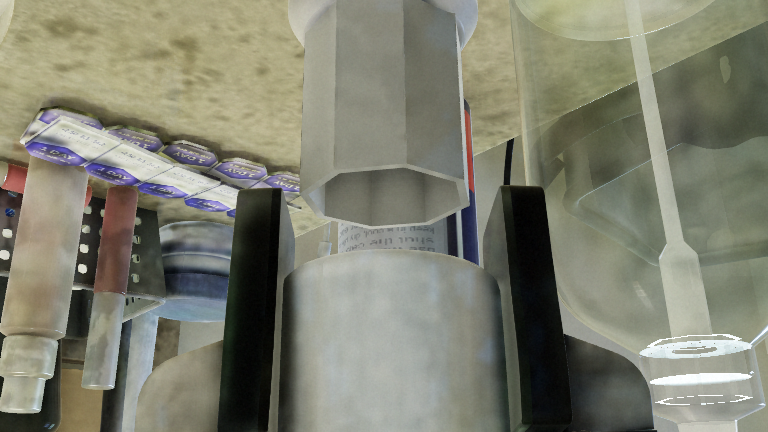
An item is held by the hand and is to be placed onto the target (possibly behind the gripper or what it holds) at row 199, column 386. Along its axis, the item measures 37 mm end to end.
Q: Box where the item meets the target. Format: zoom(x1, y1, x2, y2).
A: zoom(200, 42, 590, 432)
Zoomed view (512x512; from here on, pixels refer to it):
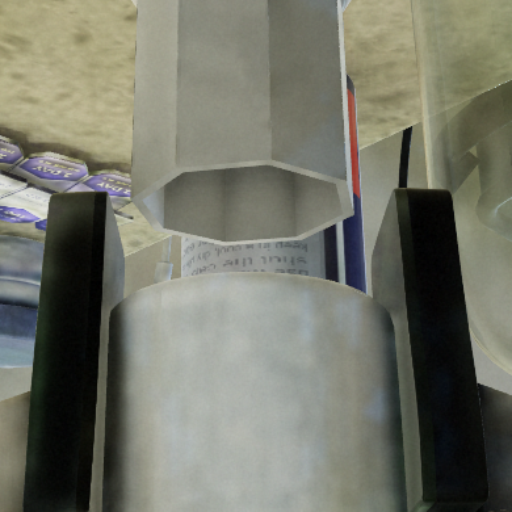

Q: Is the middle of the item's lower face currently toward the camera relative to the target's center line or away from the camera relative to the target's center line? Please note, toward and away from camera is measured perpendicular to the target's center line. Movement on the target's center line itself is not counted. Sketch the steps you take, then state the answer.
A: Leading end at (249, 317), target at (244, 207)
Gap along the axis ≈ 15.7 mm
Pushed straight on, it lands at (247, 200)
Its miss has a component of 6.3 px toward the camera
Scale that way ≈ 2.91 px/mm
Offset = 6.3 / 2.91 = 2.2 mm
Answer: Toward

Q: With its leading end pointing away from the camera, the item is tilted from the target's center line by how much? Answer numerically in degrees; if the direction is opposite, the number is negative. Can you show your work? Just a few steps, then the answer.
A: Leading end at (249, 317)
20 mm back along its center line: (250, 481)
If it were straight, that would be at (251, 483)
The difference has a component of 1.1 px toward the camera
At about 0.89 px/mm, that's 1.1 / 0.89 = 1.2 mm
Its tail end leans asin(1.2 / 20) = 3° that way, so its leading end points away from the camera
Answer: +3

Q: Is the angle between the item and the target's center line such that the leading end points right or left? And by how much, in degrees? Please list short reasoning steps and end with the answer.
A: Leading end at (249, 317)
20 mm back along its center line: (250, 481)
If it were straight, that would be at (251, 483)
The difference has a component of 0.9 px left
At about 8.62 px/mm, that's 0.9 / 8.62 = 0.1 mm
Its tail end leans asin(0.1 / 20) = 0° that way
Answer: 0 deg
